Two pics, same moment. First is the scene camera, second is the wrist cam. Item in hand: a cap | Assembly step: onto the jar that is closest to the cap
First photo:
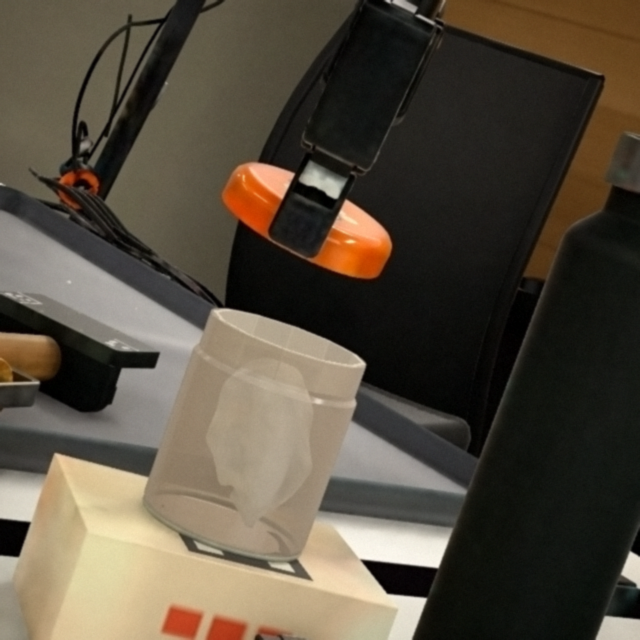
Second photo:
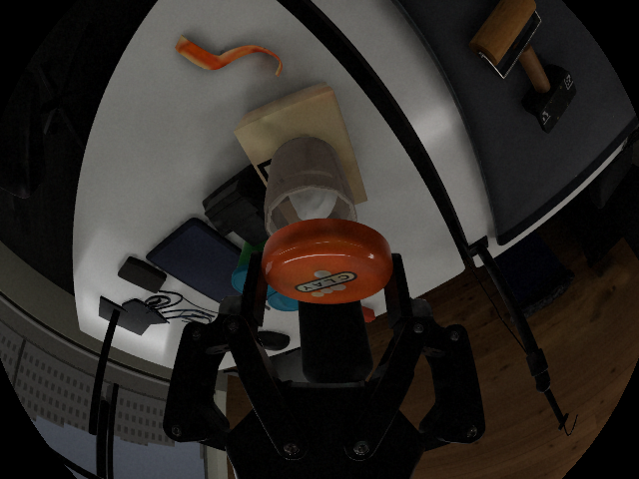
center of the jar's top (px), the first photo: [289, 337]
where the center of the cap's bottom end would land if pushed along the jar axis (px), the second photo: [320, 214]
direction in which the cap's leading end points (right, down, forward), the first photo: [-0.45, 0.85, 0.26]
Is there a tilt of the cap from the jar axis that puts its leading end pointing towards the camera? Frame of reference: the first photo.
no
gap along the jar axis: 40.6 mm
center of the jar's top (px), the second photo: [311, 225]
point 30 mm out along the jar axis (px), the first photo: [314, 268]
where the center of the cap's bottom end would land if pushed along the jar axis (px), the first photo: [268, 327]
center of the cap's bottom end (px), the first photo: [300, 234]
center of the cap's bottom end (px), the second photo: [327, 259]
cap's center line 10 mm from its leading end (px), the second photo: [327, 274]
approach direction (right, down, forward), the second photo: [-0.10, -0.71, 0.69]
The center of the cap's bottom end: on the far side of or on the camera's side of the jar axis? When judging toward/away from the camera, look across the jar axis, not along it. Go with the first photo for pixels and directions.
far side
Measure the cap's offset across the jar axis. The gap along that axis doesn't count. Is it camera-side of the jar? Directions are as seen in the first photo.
No.
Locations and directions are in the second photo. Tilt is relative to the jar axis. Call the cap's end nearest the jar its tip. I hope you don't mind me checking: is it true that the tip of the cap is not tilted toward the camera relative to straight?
No
